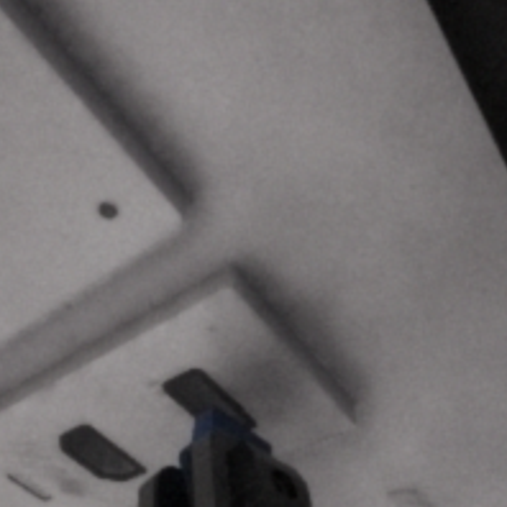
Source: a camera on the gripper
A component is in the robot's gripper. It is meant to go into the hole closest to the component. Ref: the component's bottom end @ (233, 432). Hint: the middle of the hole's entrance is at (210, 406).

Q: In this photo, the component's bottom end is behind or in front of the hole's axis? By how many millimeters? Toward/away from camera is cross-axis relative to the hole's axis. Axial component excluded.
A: 1 mm in front
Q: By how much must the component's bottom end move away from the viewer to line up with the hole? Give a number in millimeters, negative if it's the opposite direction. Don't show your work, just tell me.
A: 1
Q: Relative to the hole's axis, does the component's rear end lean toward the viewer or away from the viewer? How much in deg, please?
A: 7° toward
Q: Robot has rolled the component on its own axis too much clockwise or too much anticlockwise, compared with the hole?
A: anticlockwise
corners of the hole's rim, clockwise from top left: (171, 387), (197, 375), (248, 423), (223, 434)
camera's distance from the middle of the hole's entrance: 16.0 cm
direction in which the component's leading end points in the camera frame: [0.06, -0.66, 0.75]
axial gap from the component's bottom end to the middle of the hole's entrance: 8 mm
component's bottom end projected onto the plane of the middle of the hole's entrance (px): (236, 407)
